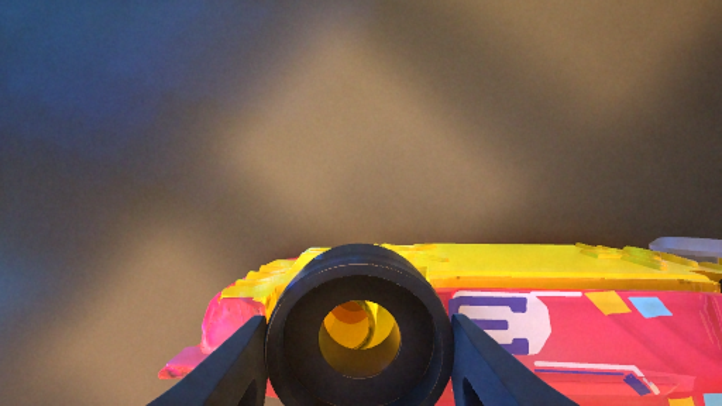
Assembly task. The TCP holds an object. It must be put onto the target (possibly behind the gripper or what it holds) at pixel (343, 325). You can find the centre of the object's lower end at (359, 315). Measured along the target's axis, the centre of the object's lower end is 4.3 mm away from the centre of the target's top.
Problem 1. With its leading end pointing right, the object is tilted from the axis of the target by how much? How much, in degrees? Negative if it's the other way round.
-5
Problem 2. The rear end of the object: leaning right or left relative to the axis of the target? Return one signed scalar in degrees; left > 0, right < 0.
-5
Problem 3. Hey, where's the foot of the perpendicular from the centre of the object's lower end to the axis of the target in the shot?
(341, 330)
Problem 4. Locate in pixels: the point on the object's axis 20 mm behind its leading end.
(359, 348)
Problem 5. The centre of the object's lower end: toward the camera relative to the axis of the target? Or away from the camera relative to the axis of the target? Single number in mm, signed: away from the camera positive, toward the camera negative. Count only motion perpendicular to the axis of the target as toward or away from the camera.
-5.9
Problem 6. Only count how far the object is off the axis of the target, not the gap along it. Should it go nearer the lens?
No
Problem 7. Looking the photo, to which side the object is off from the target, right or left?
Right
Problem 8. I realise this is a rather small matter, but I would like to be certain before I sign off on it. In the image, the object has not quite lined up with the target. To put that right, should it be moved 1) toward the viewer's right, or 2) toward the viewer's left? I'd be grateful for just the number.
2
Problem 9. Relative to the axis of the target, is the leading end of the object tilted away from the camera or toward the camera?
toward
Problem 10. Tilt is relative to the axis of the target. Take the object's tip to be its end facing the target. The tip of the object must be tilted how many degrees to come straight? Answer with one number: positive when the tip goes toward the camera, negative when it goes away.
-6°
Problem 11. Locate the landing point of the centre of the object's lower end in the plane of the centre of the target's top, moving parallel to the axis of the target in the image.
(360, 310)
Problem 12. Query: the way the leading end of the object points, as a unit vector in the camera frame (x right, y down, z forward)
[-0.01, -0.15, 0.99]
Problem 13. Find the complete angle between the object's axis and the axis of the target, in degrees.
8 deg
